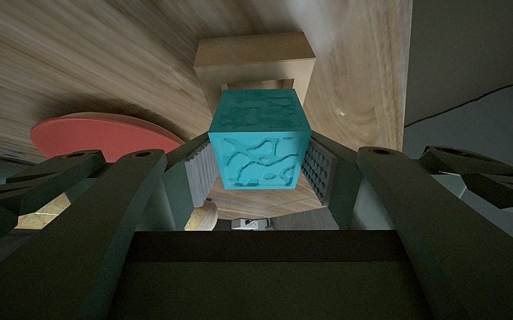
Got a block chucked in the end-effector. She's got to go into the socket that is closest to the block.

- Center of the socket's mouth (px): (258, 110)
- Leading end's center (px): (258, 120)
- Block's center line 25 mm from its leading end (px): (259, 139)
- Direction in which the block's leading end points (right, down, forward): [0.00, -0.73, 0.68]
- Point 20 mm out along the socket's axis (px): (260, 128)
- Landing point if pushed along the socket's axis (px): (258, 110)
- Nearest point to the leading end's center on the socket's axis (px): (259, 119)
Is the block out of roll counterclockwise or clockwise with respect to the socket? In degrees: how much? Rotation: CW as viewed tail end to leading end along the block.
1.7° clockwise
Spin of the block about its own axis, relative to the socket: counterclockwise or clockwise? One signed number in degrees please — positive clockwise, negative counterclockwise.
1.7
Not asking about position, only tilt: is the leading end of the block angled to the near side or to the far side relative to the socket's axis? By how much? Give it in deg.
13.8° to the far side
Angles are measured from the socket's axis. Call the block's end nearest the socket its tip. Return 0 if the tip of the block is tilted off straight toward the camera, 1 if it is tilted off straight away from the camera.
1
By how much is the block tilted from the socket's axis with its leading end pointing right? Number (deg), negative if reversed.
2.7
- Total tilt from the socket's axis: 14.0°
